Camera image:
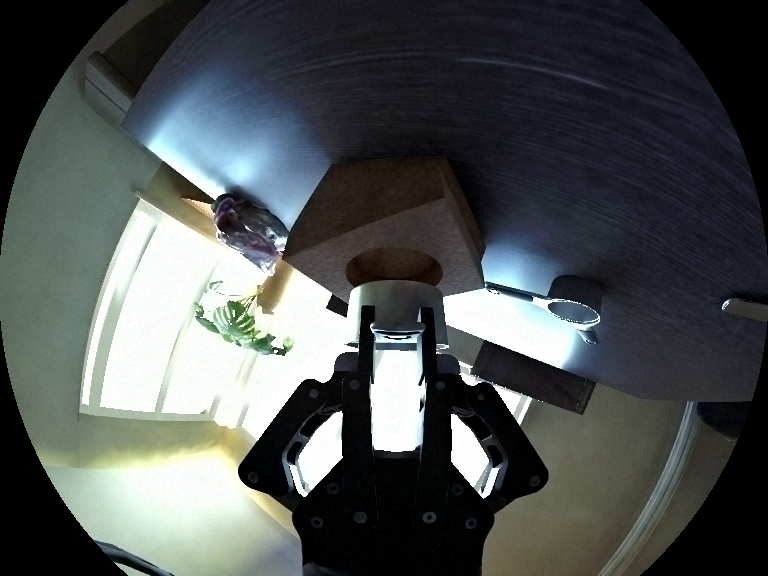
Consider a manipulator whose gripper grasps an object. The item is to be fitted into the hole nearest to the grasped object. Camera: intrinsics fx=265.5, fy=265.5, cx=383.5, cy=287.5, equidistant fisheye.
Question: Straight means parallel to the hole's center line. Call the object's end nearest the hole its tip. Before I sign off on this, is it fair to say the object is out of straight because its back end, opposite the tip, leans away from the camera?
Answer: Yes
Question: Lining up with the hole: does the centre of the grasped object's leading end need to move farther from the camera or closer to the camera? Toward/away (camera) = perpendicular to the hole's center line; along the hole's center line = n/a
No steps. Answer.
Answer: closer
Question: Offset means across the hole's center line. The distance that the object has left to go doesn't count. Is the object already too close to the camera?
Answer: No
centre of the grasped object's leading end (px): [396, 294]
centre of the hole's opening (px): [394, 276]
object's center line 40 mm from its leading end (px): [395, 341]
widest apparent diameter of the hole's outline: 98 px
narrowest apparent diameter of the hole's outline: 51 px
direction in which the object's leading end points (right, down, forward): [0.03, -0.95, 0.30]
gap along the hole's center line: 13.0 mm
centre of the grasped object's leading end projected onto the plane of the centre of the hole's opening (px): [396, 281]
